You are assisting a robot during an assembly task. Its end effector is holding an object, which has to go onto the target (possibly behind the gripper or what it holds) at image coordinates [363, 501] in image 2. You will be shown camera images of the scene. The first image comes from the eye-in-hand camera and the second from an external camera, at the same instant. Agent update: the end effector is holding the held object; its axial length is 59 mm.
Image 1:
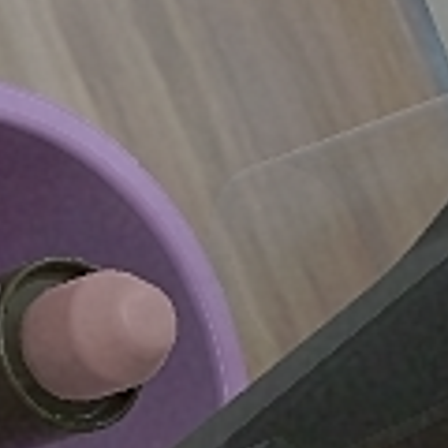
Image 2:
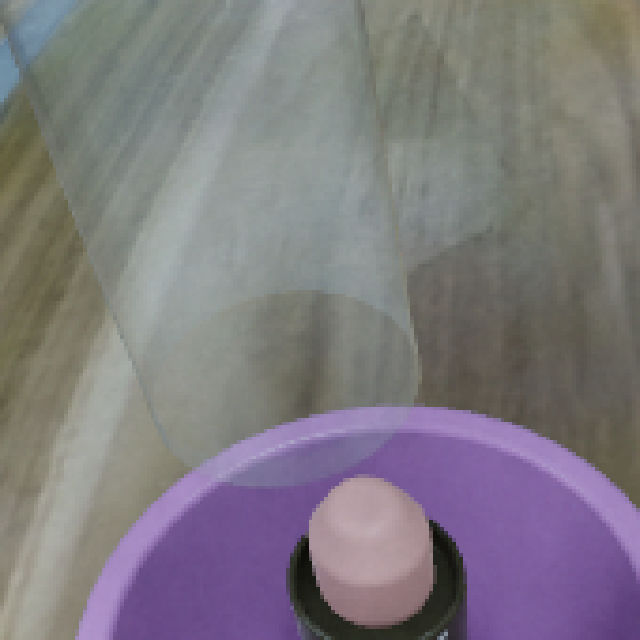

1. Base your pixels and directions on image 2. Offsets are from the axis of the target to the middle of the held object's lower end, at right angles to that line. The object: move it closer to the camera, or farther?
Closer
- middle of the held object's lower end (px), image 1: [296, 275]
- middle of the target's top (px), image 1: [152, 316]
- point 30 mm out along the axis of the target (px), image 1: [414, 233]
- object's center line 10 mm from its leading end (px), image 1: [386, 245]
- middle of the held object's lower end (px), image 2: [283, 380]
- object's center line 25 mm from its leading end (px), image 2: [195, 68]
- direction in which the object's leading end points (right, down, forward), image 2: [0.13, 0.61, 0.78]
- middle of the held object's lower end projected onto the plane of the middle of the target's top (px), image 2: [309, 493]
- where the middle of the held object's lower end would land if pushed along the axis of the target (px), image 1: [191, 308]
